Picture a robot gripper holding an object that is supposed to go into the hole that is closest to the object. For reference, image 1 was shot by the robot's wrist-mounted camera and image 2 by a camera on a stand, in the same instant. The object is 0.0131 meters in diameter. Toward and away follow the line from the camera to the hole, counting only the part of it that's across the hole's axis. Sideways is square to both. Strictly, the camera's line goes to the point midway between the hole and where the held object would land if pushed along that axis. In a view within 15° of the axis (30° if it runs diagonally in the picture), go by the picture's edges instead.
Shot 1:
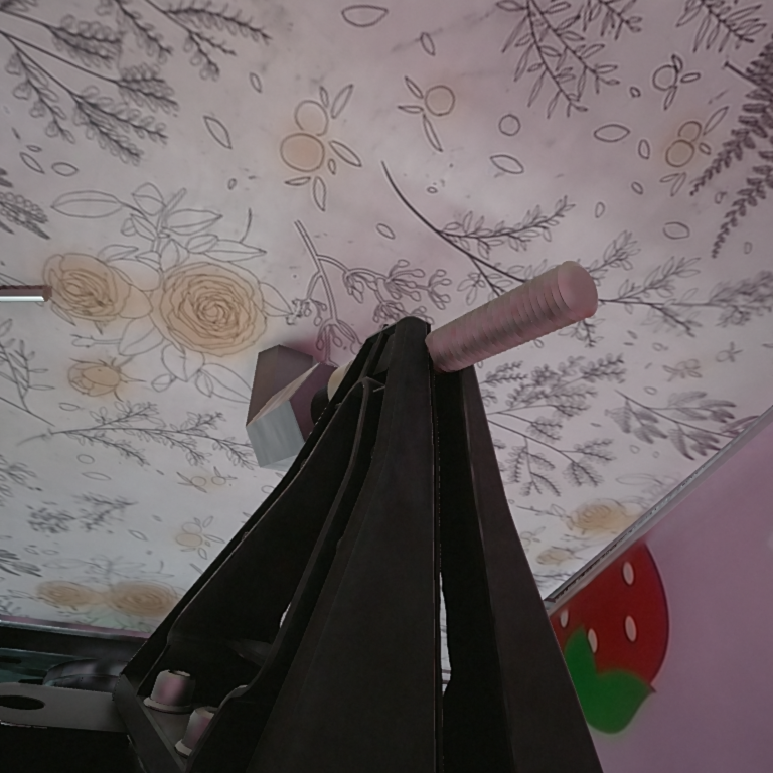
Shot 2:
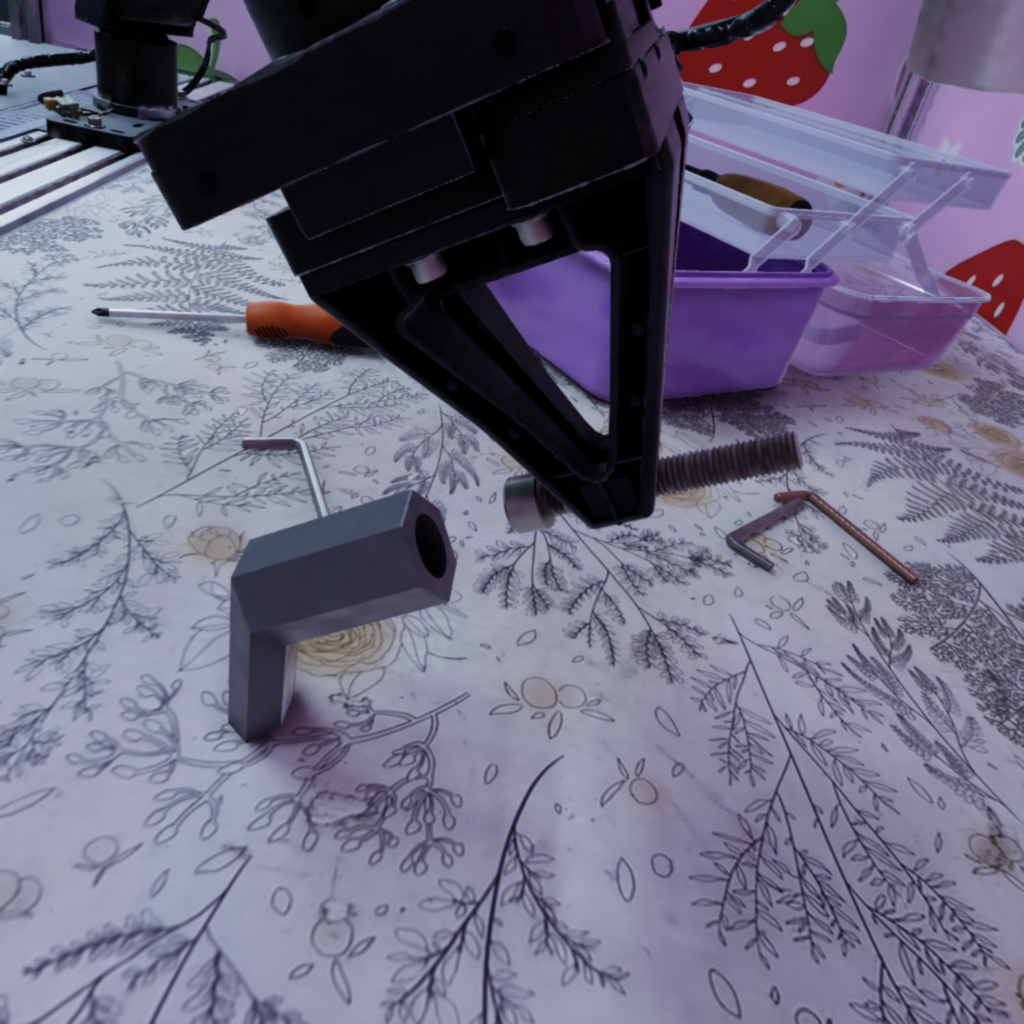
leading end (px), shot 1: (352,393)
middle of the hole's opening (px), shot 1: (338,411)
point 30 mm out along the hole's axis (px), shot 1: (392,386)
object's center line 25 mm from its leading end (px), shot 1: (417,363)
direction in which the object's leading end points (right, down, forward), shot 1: [-0.54, 0.24, 0.81]
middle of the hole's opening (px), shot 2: (431,545)
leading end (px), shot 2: (513,506)
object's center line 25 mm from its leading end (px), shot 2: (619,485)
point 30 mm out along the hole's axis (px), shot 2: (552,510)
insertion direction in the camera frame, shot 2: [-0.92, 0.27, 0.30]
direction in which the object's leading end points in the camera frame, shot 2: [-0.92, 0.18, 0.34]
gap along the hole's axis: 20 mm
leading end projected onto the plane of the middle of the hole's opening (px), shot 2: (433,529)
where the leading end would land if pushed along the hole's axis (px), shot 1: (320,410)
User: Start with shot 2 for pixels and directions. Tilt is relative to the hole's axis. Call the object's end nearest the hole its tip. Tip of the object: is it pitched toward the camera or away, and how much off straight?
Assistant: Away, 3°
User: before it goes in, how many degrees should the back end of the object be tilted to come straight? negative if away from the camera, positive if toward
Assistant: -3°
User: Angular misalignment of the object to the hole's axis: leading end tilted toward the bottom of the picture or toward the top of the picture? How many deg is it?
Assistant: 5° up
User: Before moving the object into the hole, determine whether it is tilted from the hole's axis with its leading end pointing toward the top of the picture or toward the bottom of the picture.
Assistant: up
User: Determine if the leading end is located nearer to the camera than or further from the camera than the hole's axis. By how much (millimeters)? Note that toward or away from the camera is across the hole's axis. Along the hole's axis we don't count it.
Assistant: 4 mm further
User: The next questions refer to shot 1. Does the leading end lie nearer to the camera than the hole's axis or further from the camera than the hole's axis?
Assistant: nearer
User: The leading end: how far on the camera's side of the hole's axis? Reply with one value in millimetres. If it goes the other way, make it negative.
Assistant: 4
